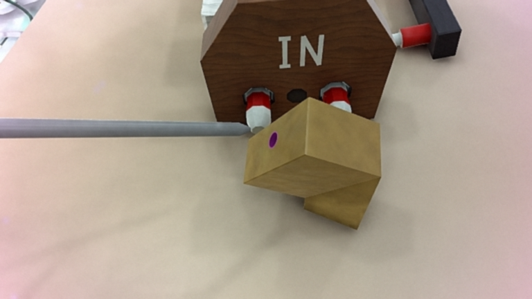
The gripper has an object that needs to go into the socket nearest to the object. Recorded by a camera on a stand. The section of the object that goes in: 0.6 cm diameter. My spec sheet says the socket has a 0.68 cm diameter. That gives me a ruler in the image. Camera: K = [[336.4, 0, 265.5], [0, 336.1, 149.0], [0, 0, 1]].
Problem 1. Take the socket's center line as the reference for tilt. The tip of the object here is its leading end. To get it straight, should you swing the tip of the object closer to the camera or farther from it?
closer
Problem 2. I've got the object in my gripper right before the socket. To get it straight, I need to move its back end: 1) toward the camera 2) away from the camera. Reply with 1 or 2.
2
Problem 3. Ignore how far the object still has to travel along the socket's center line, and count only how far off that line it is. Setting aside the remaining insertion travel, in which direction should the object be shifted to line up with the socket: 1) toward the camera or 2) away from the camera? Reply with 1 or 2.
1
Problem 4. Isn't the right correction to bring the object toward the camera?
Yes
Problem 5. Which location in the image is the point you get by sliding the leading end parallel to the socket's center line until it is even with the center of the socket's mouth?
(267, 134)
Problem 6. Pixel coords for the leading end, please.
(250, 129)
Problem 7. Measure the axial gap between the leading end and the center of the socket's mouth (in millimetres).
8.9
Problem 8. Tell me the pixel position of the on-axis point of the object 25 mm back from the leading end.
(197, 129)
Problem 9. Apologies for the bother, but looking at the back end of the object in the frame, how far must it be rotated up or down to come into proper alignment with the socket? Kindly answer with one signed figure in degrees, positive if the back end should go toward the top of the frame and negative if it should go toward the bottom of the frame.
+14°
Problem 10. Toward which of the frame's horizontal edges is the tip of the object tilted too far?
Toward the top edge
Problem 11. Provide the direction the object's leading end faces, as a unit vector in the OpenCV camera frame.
[0.81, -0.03, 0.59]
